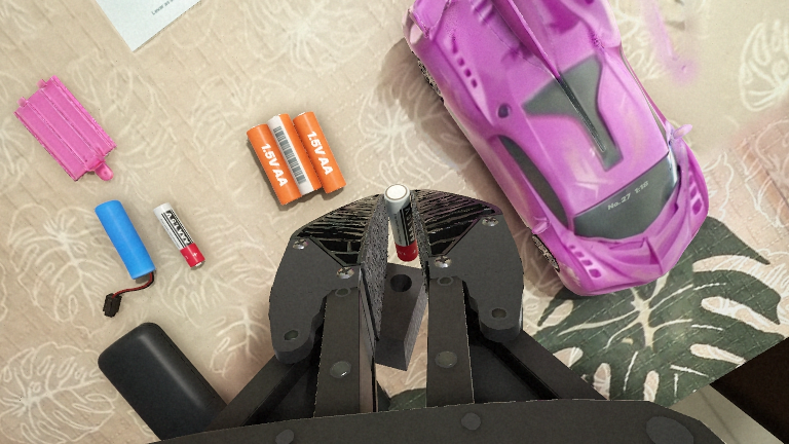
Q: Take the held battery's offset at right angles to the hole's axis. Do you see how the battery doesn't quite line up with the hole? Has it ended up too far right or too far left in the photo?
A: It's ended up too far right.

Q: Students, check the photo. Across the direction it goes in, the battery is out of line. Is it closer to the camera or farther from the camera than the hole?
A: Closer

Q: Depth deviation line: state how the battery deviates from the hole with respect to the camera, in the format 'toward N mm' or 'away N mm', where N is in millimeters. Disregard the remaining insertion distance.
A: toward 3.2 mm

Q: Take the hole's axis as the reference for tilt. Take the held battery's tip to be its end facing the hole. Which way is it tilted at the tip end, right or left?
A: right

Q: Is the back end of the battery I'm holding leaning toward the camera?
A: Yes.

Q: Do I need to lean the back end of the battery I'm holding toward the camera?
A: No.

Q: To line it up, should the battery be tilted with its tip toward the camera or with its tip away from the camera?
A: Tilt it 5° with its tip toward the camera.
